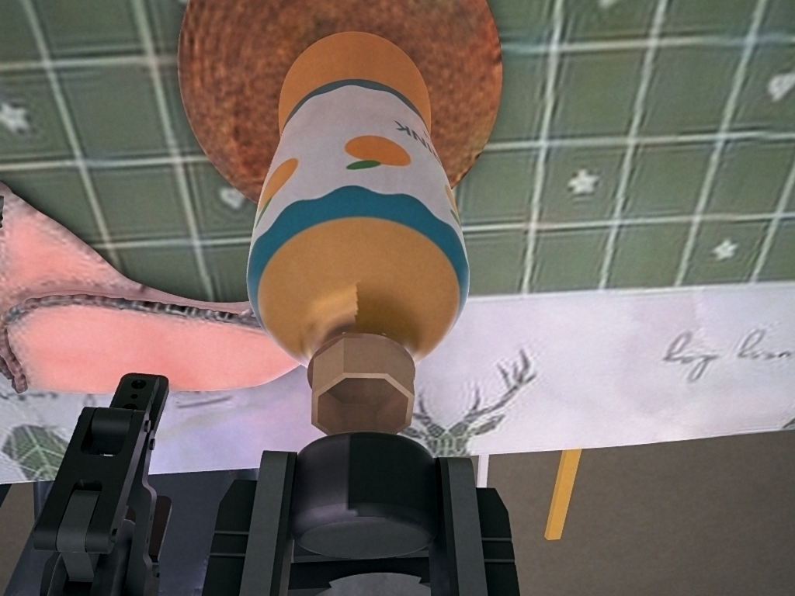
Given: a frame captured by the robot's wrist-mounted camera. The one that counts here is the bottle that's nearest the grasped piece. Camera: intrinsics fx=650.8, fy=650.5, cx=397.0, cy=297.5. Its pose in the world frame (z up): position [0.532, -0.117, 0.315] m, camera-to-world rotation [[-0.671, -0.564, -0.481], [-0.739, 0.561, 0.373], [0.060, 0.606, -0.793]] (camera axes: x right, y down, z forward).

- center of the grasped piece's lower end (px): (365, 457)
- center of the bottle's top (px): (362, 410)
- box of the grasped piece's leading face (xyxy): [296, 426, 433, 483]
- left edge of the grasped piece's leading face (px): (296, 457)
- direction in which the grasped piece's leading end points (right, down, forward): [-0.01, -0.80, 0.61]
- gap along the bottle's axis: 11 mm
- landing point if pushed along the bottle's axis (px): (364, 419)
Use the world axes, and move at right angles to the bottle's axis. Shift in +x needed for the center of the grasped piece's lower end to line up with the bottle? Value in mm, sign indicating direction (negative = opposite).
2
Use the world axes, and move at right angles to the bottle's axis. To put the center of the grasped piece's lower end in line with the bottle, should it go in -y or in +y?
-y
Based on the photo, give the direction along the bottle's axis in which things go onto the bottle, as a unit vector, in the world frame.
[0.00, 0.00, -1.00]
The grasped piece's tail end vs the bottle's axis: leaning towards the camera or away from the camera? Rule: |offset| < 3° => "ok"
away
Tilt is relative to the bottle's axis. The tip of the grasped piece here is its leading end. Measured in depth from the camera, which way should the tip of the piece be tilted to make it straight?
Away from the camera
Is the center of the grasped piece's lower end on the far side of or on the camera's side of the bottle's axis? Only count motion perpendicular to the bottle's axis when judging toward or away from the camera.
far side
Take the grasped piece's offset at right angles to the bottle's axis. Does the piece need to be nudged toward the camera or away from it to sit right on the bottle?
Toward it
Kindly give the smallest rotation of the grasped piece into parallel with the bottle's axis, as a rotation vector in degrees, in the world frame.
[12, 10, 0]
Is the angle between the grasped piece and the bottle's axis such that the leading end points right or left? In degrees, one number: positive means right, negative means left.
2.3
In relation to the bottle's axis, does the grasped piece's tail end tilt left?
yes
